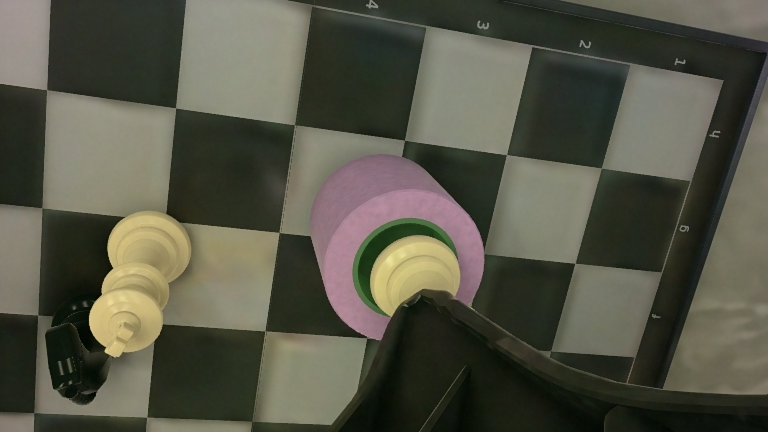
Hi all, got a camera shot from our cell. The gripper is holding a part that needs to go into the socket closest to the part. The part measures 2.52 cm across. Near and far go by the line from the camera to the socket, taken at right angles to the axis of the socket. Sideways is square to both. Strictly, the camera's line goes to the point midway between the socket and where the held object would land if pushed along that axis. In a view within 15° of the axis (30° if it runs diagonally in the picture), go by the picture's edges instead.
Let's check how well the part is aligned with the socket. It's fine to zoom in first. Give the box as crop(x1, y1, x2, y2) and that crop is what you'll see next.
crop(300, 150, 520, 370)
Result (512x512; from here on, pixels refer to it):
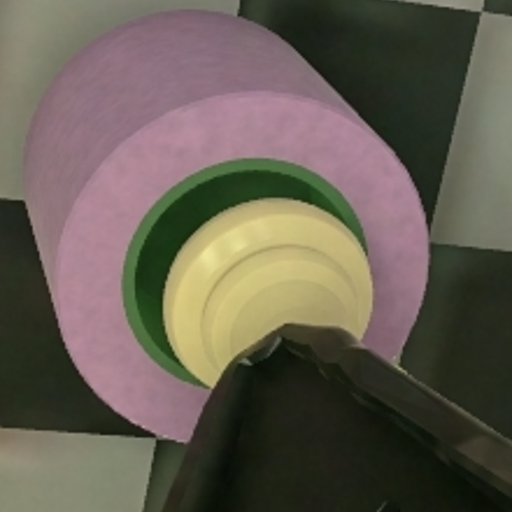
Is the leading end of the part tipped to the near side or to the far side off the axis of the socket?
Near side
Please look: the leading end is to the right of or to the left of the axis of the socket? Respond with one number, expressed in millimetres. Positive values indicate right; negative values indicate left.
+0.9
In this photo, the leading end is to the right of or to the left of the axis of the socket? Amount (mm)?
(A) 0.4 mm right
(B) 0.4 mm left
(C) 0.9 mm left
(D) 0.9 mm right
D
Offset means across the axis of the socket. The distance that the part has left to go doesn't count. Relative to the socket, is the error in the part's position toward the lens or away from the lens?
Away from the lens
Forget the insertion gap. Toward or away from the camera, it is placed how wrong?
Too far away from the camera
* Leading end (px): (263,292)
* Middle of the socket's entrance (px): (246,277)
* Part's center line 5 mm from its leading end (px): (274,310)
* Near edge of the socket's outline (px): (194,186)
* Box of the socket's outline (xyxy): [134, 170, 356, 380]
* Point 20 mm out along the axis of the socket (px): (287,349)
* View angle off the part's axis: 30°
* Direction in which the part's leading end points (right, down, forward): [-0.22, -0.36, 0.91]
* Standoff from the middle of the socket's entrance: 1.1 mm
